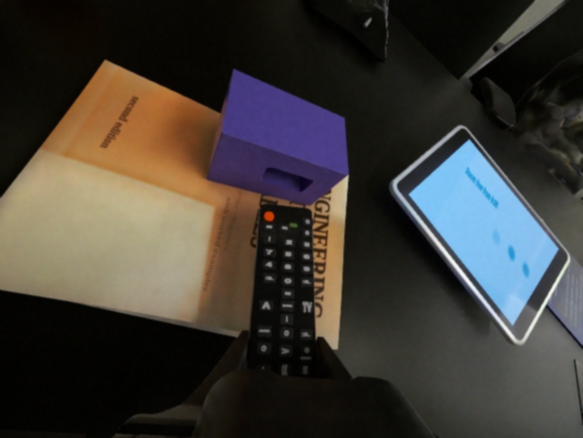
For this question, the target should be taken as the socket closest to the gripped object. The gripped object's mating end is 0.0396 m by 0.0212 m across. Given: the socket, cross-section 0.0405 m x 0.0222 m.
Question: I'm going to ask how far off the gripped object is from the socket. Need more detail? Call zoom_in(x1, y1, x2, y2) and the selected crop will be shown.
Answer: zoom_in(110, 128, 420, 438)
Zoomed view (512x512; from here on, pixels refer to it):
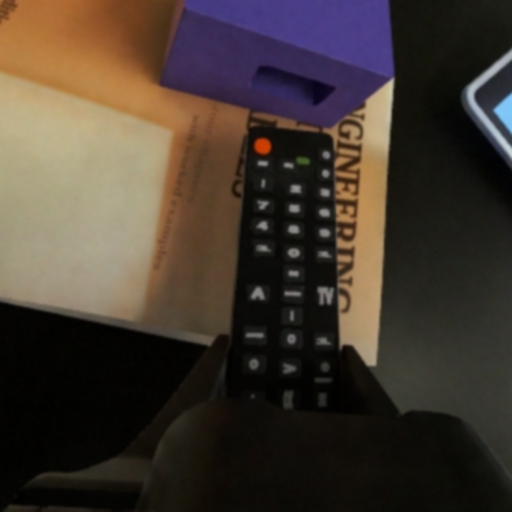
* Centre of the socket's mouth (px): (291, 87)
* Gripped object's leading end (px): (288, 135)
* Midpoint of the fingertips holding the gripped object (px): (279, 349)
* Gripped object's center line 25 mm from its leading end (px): (286, 188)
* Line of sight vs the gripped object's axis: 67°
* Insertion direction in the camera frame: [0.03, -0.91, 0.42]
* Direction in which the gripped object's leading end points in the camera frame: [0.02, -0.94, 0.35]
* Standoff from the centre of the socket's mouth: 29 mm
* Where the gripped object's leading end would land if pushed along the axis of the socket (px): (291, 83)
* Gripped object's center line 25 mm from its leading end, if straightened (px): (286, 187)
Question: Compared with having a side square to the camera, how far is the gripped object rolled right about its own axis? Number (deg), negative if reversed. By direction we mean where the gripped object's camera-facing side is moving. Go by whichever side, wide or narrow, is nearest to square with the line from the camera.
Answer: 12
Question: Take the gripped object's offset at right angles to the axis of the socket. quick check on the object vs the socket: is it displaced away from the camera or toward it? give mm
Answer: toward the camera, 3 mm
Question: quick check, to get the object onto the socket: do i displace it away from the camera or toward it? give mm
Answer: away from the camera, 3 mm
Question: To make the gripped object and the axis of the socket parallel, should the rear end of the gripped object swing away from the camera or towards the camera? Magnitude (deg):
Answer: 4° towards
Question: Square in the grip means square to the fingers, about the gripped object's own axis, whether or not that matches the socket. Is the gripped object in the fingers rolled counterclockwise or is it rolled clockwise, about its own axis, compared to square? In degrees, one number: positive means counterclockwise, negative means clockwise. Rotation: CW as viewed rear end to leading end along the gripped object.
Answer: -7
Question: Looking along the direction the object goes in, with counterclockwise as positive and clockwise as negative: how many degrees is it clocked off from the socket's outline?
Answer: 12°
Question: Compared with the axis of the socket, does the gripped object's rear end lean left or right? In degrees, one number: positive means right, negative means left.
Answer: 1
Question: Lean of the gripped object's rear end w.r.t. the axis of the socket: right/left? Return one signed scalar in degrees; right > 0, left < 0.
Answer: 1
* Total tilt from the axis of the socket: 4°
